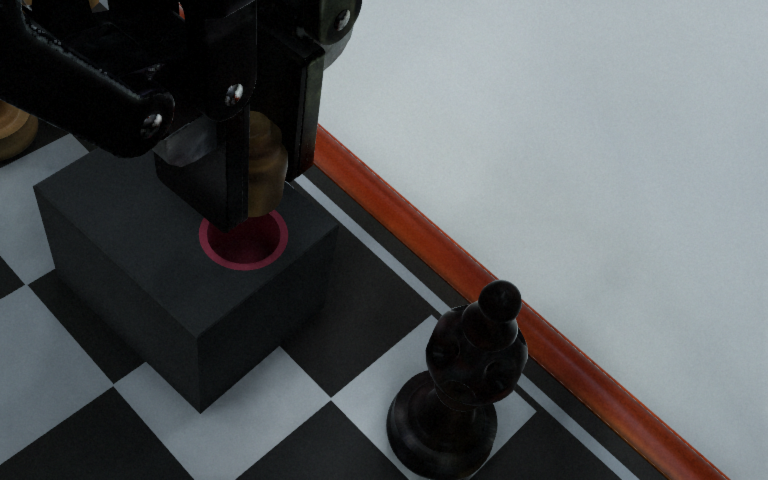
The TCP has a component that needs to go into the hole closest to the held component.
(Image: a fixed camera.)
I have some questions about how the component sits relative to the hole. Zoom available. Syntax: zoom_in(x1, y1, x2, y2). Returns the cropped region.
zoom_in(160, 70, 410, 320)
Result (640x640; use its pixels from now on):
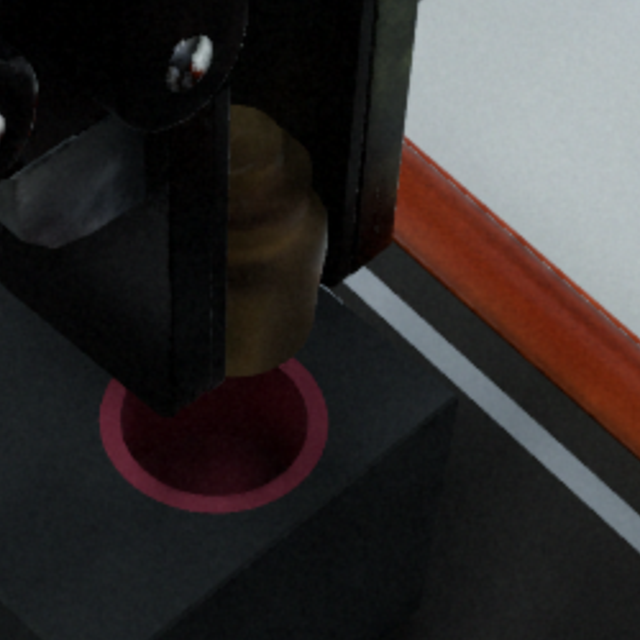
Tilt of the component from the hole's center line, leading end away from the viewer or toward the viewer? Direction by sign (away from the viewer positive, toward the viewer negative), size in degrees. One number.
+2
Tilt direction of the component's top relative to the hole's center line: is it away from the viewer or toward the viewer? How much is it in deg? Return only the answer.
toward, 2 deg
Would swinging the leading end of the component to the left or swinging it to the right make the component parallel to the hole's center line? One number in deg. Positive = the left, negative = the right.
+1
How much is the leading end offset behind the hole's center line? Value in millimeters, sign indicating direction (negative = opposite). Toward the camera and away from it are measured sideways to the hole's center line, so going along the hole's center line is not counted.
+3.1
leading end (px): [232, 314]
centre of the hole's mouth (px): [214, 419]
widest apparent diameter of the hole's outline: 189 px
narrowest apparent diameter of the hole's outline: 149 px
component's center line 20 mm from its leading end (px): [234, 166]
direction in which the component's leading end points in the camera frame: [-0.14, 0.56, 0.82]
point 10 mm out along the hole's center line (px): [217, 352]
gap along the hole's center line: 11.6 mm
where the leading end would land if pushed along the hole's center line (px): [228, 393]
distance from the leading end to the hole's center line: 3.3 mm
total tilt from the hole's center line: 2 deg
